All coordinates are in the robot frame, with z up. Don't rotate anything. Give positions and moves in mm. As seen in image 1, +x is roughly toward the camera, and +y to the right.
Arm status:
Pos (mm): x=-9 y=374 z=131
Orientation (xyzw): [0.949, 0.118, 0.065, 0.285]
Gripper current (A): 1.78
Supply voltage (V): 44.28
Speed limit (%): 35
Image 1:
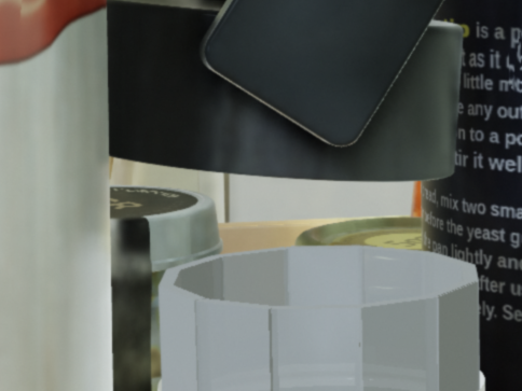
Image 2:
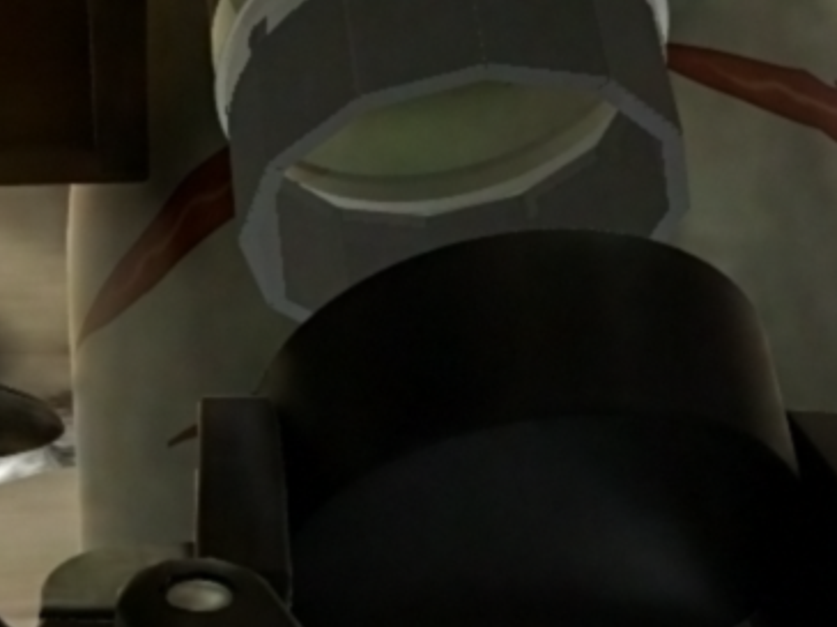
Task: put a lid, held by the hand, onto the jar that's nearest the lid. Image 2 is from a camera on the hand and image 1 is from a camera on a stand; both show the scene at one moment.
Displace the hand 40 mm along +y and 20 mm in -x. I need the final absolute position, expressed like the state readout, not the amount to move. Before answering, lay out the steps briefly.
Now at x=-9 y=374 z=131
Move by x=-20 y=40 z=0
x: -9 - 20 = -29
y: 374 + 40 = 414
z: 131 + 0 = 131
Answer: x=-29 y=414 z=131
